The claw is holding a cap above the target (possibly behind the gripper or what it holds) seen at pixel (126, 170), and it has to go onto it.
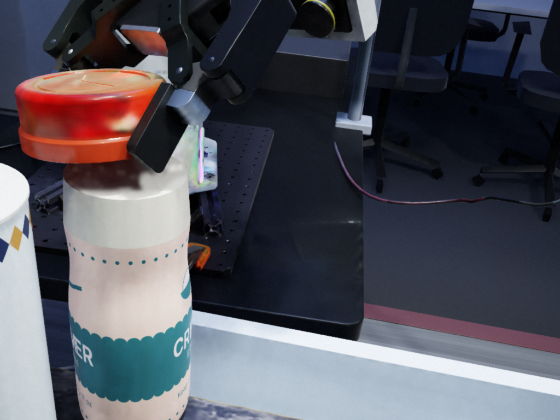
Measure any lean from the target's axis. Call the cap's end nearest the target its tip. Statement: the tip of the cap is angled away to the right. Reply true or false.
true
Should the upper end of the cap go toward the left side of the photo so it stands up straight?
No
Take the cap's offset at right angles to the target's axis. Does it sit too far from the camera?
Yes.
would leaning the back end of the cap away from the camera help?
no
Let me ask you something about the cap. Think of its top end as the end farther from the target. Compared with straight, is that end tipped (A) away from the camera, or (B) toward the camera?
A
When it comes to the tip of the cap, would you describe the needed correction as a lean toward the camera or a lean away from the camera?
Away
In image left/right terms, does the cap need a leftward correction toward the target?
No
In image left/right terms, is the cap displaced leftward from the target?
Yes
